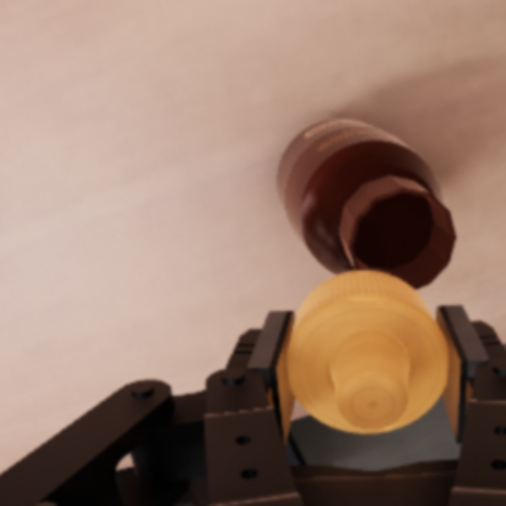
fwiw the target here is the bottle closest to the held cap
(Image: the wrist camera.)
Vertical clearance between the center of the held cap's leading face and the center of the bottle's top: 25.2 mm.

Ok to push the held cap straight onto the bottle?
Not yet. Swing the held cap's rear end 11° right, pivoting on its leading end. Shift the held cap 18.2 mm right and 17.0 mm up in the image. Then guide it straight on.
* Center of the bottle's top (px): (404, 242)
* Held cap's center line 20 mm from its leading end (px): (364, 370)
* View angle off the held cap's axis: 29°
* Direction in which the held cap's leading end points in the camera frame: [-0.01, -0.30, 0.95]
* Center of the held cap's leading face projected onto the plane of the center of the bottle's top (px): (347, 296)
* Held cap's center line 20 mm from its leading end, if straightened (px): (379, 367)
